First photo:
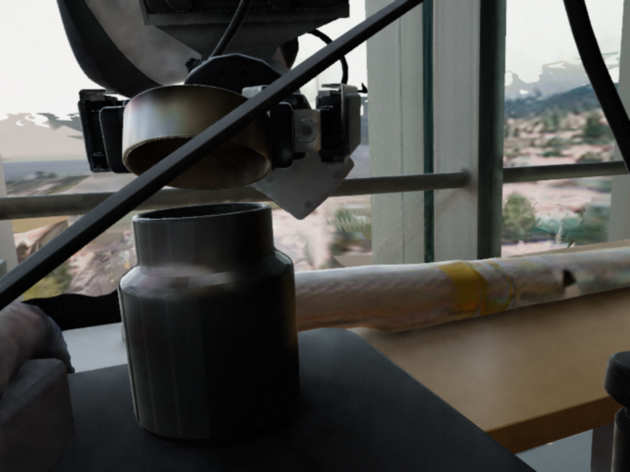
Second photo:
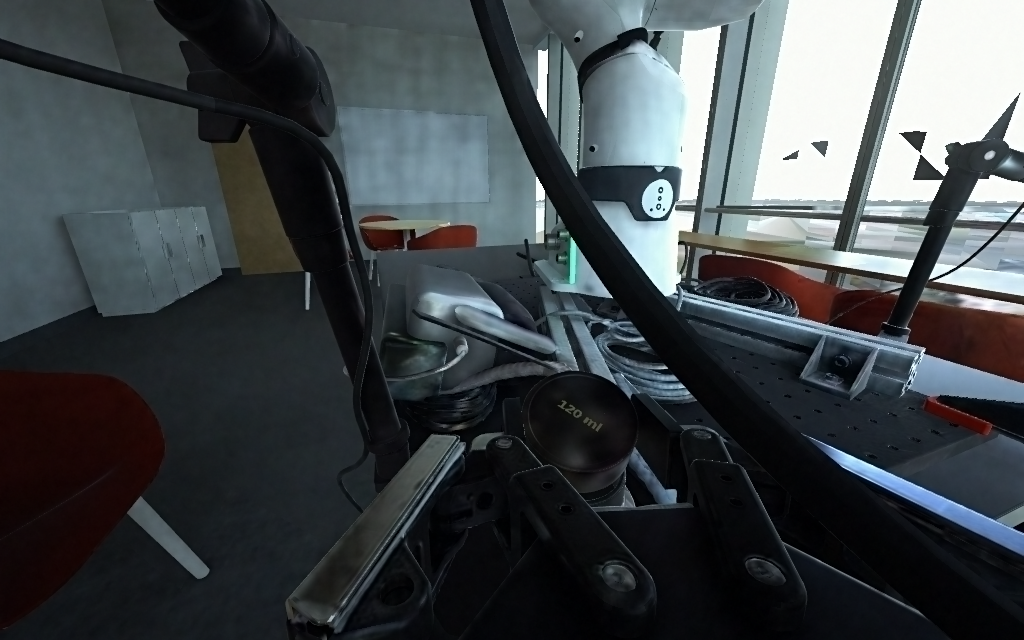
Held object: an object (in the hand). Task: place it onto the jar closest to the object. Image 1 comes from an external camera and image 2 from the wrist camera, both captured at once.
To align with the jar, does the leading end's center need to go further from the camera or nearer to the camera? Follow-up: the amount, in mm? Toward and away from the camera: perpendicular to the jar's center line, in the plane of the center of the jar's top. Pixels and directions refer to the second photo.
0.1 mm further

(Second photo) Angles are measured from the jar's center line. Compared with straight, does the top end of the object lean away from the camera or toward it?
toward

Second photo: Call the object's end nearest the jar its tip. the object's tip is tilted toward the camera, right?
no

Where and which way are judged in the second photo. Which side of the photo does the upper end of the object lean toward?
The right.

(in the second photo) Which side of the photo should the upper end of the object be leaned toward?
The left.
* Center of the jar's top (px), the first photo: [204, 208]
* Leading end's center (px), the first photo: [201, 167]
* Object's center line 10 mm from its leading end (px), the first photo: [201, 140]
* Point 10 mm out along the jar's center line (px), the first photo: [201, 179]
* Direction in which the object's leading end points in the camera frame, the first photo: [0.07, 0.97, -0.22]
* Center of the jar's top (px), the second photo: [574, 463]
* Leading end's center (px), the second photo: [574, 437]
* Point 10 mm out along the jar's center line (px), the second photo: [575, 444]
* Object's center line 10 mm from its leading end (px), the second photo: [577, 424]
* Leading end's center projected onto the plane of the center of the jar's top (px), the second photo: [573, 463]
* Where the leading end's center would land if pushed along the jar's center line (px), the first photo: [205, 208]
